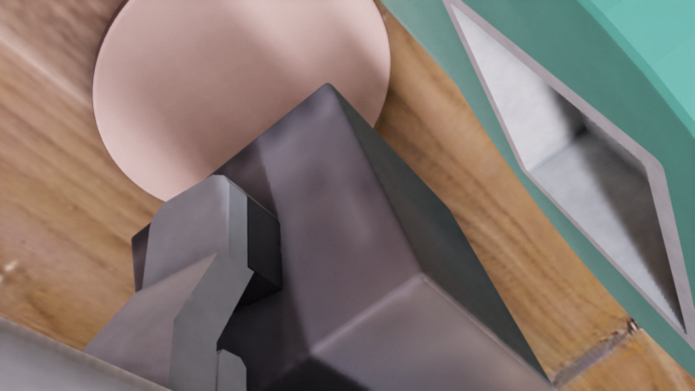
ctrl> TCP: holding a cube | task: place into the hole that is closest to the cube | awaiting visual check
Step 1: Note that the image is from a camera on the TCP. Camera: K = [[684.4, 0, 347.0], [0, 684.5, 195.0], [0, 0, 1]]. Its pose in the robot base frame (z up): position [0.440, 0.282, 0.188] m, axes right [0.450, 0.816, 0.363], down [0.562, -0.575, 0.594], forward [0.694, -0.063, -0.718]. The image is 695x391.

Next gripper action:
Swing the cube's back end 9 degrees toward the viewer, pivoting on its leading end. Move the cube 3.6 mm toward the bottom of the picture and 3.1 mm away from the viewer. Then slide it straight in.
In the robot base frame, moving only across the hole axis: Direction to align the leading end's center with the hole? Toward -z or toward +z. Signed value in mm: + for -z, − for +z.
-0.9
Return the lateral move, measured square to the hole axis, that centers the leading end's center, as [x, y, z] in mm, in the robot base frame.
[4.7, 0.0, 0.9]
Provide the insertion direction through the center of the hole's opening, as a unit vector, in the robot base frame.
[0.00, 1.00, 0.00]
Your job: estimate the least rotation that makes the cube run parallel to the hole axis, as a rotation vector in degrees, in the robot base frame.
[-6, 0, -7]
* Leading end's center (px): (440, 232)
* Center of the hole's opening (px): (567, 167)
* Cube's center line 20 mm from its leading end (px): (359, 289)
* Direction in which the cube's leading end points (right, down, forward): [0.78, -0.58, -0.22]
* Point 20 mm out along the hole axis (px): (482, 226)
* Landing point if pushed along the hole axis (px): (559, 150)
